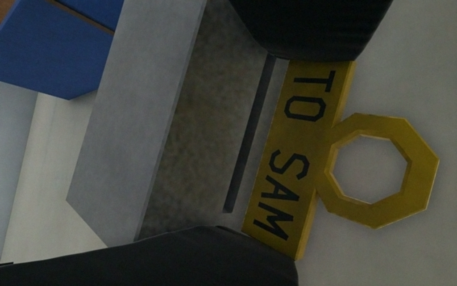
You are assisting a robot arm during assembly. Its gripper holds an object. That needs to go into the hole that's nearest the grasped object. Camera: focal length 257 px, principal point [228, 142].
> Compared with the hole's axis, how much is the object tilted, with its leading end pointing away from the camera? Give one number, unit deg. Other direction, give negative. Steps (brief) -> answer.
Leading end at [268, 144]
30 mm back along its center line: [390, 174]
If it were straight, that would be at [389, 175]
The difference has a component of 0.1 px nearer to the camera
At about 0.85 px/mm, that's 0.1 / 0.85 = 0.1 mm
Its rear end leans asin(0.1 / 30) = 0° that way
=> 0
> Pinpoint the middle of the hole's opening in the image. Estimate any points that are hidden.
[250, 131]
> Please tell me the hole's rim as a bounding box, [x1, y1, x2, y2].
[221, 46, 277, 213]
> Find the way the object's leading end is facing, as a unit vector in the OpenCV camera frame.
[-0.73, -0.20, 0.66]
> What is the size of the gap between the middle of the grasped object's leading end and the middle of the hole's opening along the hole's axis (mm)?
7.5 mm
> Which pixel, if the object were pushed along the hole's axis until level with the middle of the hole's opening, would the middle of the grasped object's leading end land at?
[247, 139]
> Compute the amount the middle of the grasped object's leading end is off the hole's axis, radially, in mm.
2.6 mm
